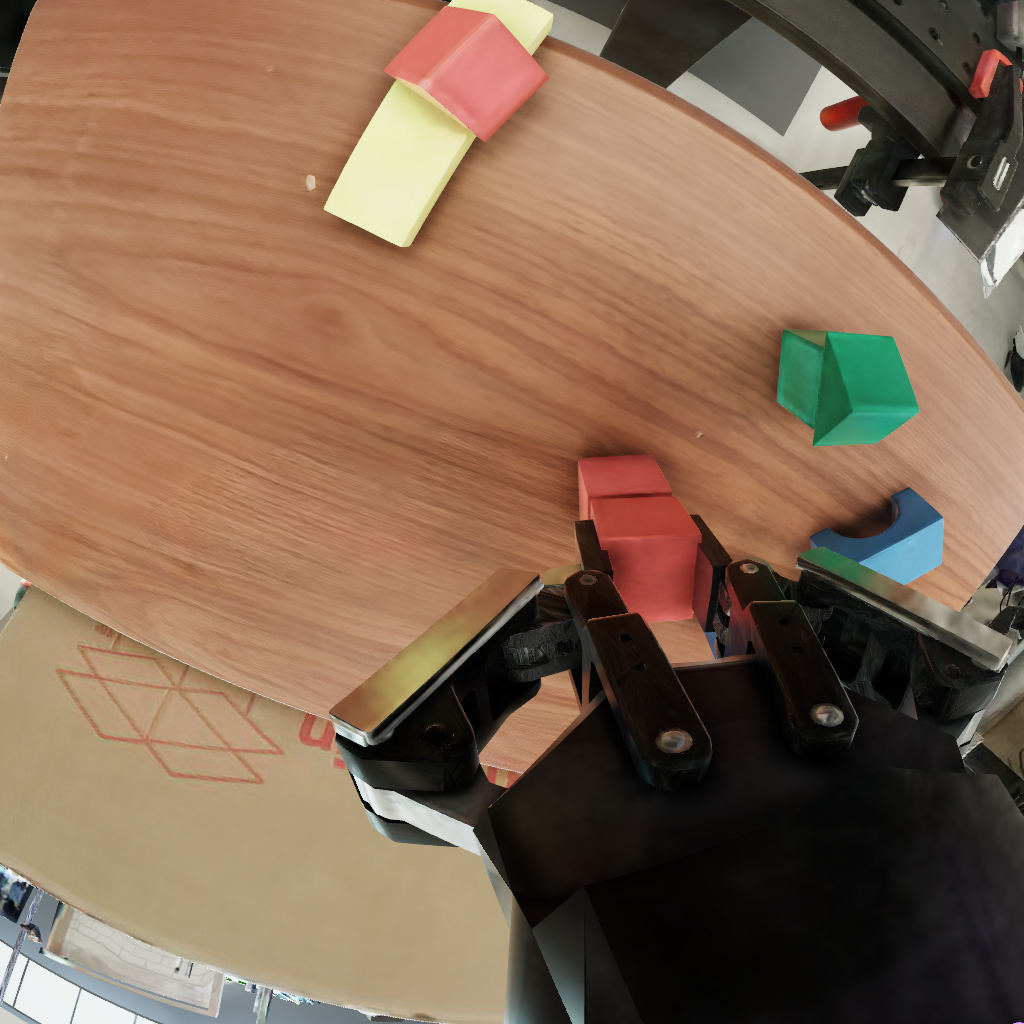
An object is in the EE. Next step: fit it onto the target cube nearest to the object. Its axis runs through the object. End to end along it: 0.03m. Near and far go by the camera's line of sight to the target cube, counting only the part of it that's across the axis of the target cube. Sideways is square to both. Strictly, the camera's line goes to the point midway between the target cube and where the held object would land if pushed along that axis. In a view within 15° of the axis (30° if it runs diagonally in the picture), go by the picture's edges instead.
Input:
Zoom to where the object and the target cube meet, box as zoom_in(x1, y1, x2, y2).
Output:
zoom_in(520, 460, 690, 630)
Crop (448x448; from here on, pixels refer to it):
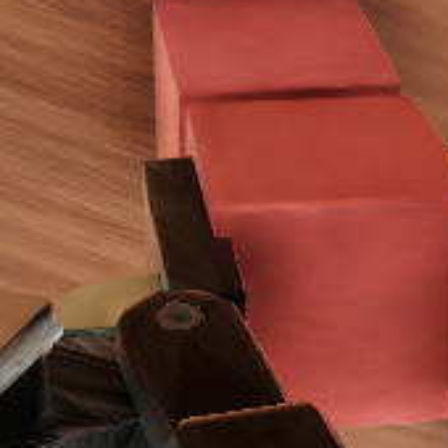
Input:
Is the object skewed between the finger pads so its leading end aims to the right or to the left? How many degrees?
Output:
0 degrees
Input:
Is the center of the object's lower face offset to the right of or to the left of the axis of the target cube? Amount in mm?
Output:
0 mm
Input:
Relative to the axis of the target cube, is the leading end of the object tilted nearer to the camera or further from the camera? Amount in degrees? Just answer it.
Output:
Further, 8 degrees
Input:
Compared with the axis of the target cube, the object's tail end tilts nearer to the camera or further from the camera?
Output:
Nearer
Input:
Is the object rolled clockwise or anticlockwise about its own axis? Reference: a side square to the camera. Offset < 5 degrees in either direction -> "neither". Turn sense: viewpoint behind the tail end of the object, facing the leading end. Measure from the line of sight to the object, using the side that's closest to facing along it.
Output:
Clockwise
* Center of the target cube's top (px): (288, 187)
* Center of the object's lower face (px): (296, 202)
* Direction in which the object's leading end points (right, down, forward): [0.03, -0.38, 0.93]
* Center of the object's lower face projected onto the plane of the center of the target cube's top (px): (292, 189)
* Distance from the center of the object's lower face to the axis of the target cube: 1 mm
